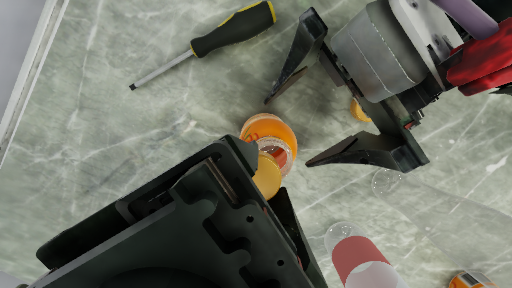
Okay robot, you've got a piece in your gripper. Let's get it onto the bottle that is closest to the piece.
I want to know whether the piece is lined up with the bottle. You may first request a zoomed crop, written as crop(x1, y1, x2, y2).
crop(190, 100, 310, 220)
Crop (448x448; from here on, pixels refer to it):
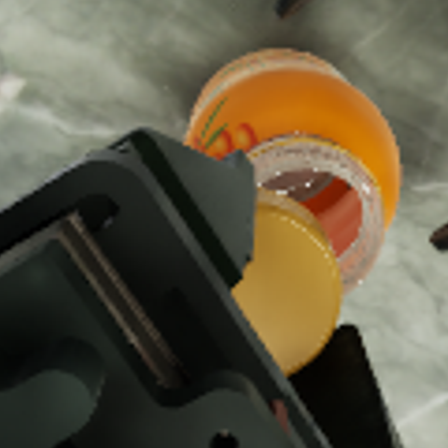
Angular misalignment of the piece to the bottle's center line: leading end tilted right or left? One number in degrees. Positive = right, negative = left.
-2
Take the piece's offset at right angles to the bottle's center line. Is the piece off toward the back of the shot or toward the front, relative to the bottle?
Toward the back
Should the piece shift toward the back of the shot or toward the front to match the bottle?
Toward the front
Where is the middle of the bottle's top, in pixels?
[305, 237]
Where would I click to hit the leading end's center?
[243, 276]
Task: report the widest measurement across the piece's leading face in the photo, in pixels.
184 px
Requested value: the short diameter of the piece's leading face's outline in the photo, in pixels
173 px
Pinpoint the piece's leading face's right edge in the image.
[334, 262]
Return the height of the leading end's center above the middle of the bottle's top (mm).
4.6 mm
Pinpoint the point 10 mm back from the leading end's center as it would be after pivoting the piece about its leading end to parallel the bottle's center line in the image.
[244, 294]
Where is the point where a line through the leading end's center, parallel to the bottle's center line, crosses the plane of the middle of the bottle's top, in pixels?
[243, 268]
